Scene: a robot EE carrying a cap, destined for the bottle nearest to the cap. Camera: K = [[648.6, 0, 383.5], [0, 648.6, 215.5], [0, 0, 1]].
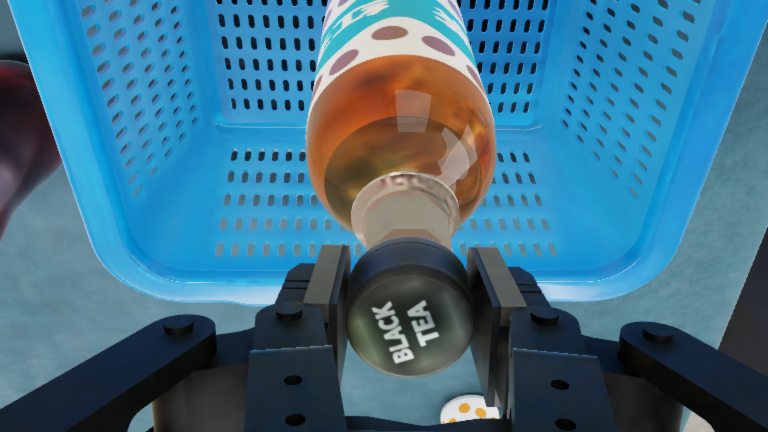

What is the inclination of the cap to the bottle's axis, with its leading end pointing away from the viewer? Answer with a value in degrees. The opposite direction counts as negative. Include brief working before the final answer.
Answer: If it were straight, the cap would be seen about 44° from end-on
It's seen about 29° from end-on
Its back end leans 44 - 29 = 15° toward the viewer, so its leading end points away from the viewer
Final answer: 15

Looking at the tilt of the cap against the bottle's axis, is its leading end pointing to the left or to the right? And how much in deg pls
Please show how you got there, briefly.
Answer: Leading end at [408, 291]
10 mm back along its center line: [409, 312]
If it were straight, that would be at [410, 321]
The difference has a component of 0.6 px to the left
At about 4.32 px/mm, that's 0.6 / 4.32 = 0.1 mm
Its back end leans asin(0.1 / 10) = 1° that way, so its leading end points to the right
Final answer: Right, 1 degree

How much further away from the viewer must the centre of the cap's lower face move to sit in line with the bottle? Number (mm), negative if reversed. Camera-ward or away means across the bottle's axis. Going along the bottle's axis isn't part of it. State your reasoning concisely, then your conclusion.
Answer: Leading end at [408, 291], bottle at [407, 257]
Gap along the axis ≈ 18.8 mm
Pushed straight on, it lands at [405, 242]
Its miss has a component of 15.4 px toward the viewer
Scale that way ≈ 2.81 px/mm
Offset = 15.4 / 2.81 = 5.5 mm
Final answer: 5.5
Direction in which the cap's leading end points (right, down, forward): [0.02, -0.38, 0.93]
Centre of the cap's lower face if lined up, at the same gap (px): [411, 307]
